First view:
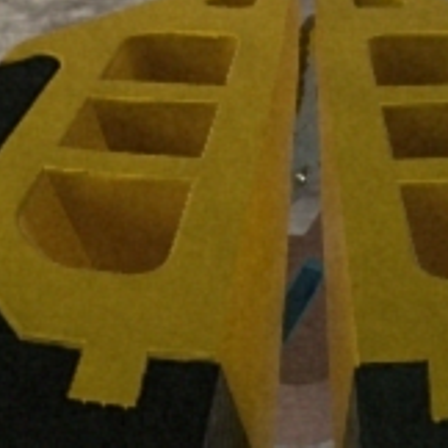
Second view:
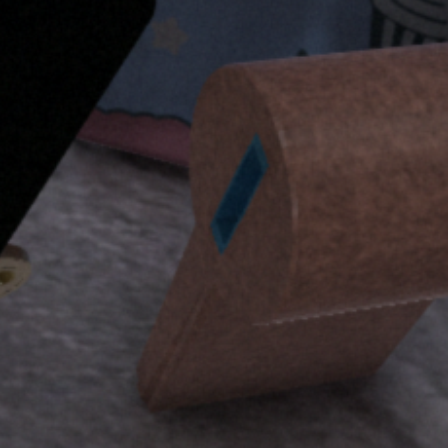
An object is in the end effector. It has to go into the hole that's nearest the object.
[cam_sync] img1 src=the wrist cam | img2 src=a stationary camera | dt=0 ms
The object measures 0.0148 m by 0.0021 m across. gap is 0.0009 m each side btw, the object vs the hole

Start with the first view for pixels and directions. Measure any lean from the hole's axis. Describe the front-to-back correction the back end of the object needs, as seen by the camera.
Leaning toward the camera

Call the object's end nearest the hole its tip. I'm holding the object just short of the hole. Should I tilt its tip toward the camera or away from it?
Away from the camera.

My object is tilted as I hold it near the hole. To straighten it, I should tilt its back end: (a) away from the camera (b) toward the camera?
b

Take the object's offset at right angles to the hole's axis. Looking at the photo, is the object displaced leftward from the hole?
No

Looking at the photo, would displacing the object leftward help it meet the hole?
Yes

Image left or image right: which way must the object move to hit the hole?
Image left

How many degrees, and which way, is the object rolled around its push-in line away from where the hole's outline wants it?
6° clockwise.

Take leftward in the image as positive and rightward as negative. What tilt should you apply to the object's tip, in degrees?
-7°

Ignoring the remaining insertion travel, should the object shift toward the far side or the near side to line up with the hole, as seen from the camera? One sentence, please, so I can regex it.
It should shift toward the near side.
